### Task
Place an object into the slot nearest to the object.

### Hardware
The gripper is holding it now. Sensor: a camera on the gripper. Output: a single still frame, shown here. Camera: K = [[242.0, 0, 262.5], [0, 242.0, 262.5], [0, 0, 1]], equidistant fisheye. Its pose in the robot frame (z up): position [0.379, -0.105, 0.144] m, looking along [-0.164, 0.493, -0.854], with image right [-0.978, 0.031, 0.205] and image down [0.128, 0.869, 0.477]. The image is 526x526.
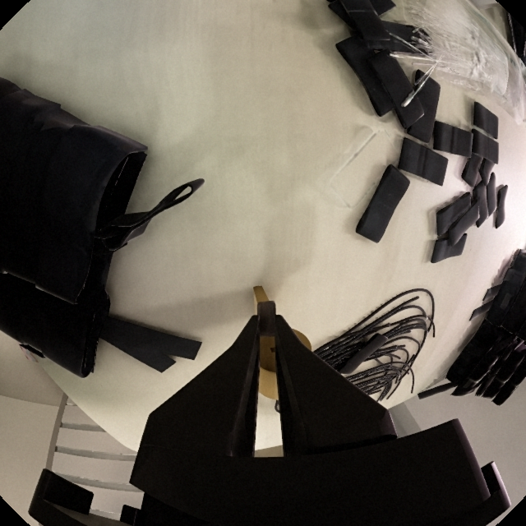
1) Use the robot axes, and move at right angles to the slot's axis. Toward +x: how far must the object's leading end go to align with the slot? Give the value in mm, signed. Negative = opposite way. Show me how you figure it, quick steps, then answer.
Move to the right ≈ 7.2 mm, along [-0.97, 0.00, 0.24]
Move further from the camera ≈ 2.5 mm, along [-0.24, 0.00, -0.97]
x: 7.2 × -0.97 + 2.5 × -0.24 = -7.6 mm
So: -7.6
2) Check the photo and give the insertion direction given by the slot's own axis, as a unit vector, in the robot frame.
[0.00, 1.00, 0.00]
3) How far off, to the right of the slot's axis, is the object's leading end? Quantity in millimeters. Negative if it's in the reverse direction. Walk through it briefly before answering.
Leading end at [267, 336], slot at [281, 348]
Gap along the axis ≈ 12.4 mm
Pushed straight in, it lands at [267, 351]
Its miss has a component of 13.5 px to the left
Scale that way ≈ 1.88 px/mm
Offset = 13.5 / 1.88 = 7.2 mm
So: -7.2
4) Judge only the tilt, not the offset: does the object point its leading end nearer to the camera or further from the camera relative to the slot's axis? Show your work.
If it were straight, the object would be seen about 43° from end-on
It's seen about 50° from end-on
Its back end leans 50 - 43 = 7° further from the camera, so its leading end points nearer to the camera
So: nearer
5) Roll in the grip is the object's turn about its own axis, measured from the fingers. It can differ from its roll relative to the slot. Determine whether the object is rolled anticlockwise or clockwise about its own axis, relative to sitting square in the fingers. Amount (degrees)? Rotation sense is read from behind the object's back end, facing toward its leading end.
anticlockwise, 1°
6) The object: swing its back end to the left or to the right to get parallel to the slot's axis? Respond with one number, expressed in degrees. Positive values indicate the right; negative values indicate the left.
1
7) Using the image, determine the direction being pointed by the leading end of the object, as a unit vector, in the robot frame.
[0.01, 0.99, 0.12]
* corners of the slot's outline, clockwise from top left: [270, 347], [290, 343], [292, 348], [271, 352]
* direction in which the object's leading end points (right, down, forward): [0.04, 0.92, 0.38]
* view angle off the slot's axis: 40°
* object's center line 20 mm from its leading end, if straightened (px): [266, 305]
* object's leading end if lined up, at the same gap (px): [281, 332]
